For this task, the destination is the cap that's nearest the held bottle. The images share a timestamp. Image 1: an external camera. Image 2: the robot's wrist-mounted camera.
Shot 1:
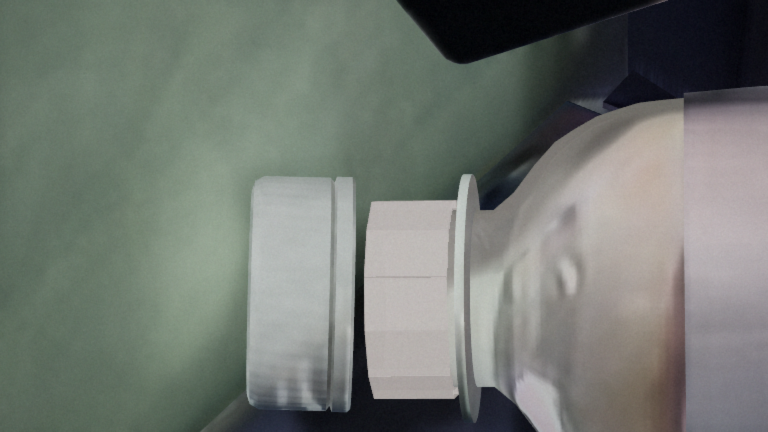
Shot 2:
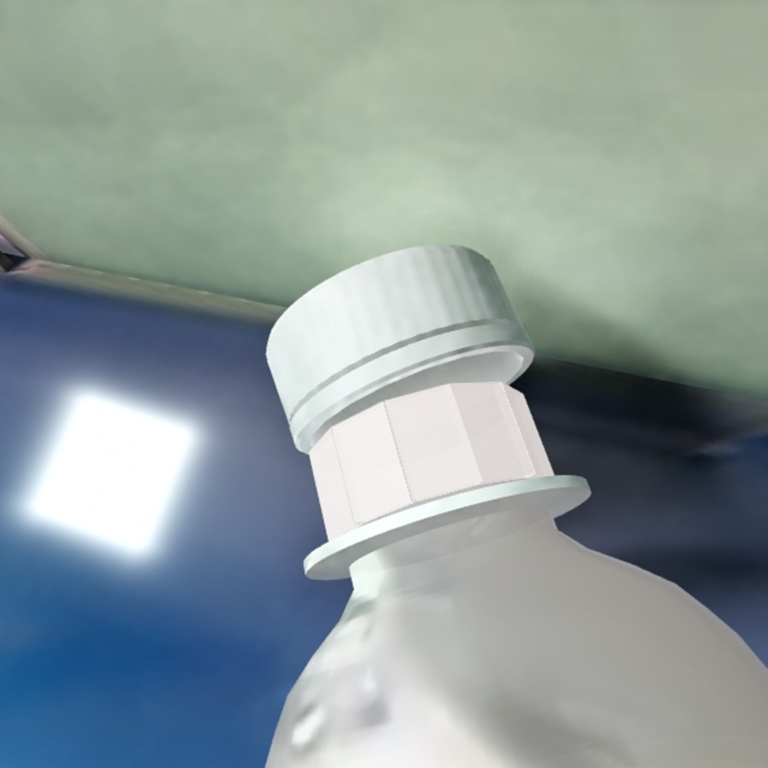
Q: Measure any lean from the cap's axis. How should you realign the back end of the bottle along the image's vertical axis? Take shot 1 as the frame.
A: Tilt it down

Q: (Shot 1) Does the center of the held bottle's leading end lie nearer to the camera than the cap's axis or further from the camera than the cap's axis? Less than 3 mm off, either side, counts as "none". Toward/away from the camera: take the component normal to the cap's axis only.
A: none

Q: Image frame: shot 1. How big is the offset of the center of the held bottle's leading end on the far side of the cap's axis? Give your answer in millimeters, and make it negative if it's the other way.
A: -1.5

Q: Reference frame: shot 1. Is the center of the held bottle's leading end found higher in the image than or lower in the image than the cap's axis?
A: lower

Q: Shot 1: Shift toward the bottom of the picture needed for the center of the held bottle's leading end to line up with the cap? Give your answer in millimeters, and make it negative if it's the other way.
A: -0.8

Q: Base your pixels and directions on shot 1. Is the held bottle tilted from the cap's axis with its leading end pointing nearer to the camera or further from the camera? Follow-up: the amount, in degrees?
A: further, 8°
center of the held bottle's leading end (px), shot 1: (375,299)
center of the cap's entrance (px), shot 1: (352,294)
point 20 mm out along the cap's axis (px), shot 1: (473,296)
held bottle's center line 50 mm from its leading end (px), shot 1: (680,297)
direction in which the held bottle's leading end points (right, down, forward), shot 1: [-0.99, 0.01, 0.11]
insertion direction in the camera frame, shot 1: [-1.00, -0.02, -0.03]
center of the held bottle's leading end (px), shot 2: (417,432)
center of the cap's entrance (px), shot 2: (418,405)
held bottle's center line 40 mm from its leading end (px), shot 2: (504,723)
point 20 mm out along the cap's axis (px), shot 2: (469,530)
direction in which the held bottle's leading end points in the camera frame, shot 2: [-0.26, -0.89, 0.39]
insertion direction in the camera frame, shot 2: [-0.36, -0.89, 0.29]
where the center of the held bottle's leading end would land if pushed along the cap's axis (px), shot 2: (407,409)
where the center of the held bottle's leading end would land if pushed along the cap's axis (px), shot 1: (352,298)
